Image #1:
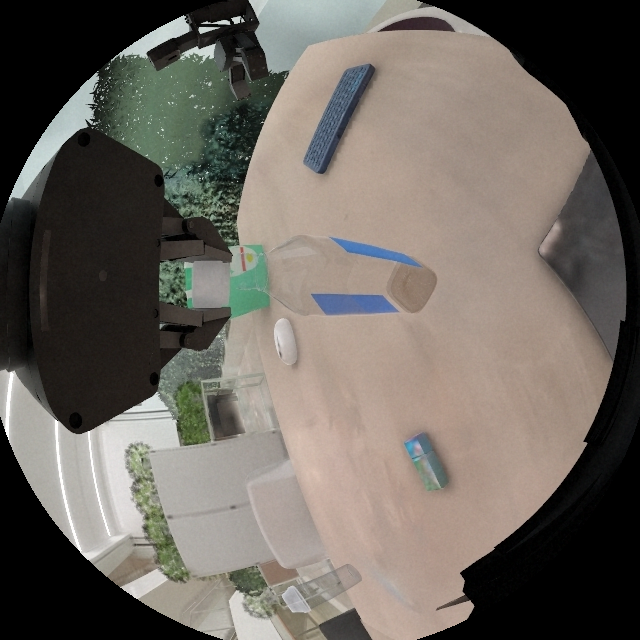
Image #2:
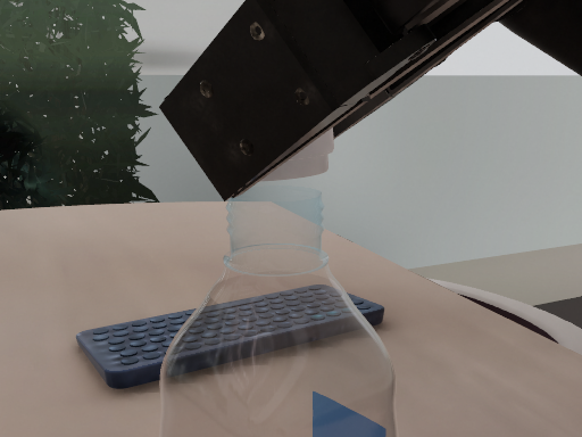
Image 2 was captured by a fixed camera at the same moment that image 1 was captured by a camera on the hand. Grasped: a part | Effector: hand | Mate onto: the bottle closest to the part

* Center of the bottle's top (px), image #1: (239,271)
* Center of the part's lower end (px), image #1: (227,284)
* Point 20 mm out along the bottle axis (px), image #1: (212,270)
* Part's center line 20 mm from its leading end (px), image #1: (199,284)
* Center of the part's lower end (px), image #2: (271,173)
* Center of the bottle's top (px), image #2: (275,201)
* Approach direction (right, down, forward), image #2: [0.01, 0.98, 0.21]
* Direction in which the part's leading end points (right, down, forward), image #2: [0.06, 0.98, 0.19]
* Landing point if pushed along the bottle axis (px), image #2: (271,208)
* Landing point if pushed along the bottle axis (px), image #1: (240,284)

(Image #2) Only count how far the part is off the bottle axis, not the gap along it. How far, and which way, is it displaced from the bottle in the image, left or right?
1.0 mm left

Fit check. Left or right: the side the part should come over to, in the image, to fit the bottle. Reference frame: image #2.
Right

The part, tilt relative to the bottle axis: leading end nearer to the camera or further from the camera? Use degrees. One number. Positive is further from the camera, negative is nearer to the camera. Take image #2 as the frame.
-1

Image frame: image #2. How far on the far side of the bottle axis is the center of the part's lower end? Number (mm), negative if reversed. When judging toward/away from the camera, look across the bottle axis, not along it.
-9.5
